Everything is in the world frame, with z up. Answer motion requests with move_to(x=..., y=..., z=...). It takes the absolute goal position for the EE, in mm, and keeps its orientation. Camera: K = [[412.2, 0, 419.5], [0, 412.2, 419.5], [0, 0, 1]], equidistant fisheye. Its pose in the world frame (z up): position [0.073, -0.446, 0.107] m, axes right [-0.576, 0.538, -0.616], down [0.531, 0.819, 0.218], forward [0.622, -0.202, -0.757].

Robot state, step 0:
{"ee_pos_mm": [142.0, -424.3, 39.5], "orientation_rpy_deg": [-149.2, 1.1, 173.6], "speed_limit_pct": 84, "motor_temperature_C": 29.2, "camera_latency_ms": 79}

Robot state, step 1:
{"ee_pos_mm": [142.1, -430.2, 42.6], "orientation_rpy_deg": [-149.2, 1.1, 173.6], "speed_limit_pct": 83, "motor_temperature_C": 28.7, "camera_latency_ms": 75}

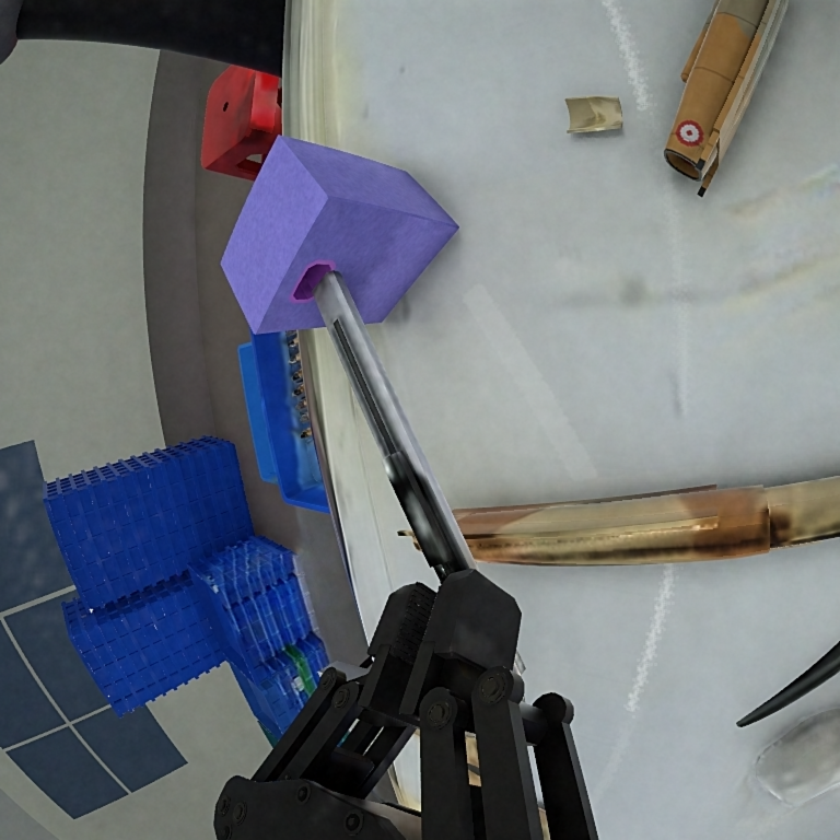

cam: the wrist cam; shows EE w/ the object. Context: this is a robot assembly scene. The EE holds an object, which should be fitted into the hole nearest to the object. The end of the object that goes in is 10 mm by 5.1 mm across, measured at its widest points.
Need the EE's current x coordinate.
142.1
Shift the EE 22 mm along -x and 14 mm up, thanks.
move_to(x=120.1, y=-430.2, z=56.6)
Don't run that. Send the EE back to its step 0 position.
move_to(x=142.0, y=-424.3, z=39.5)
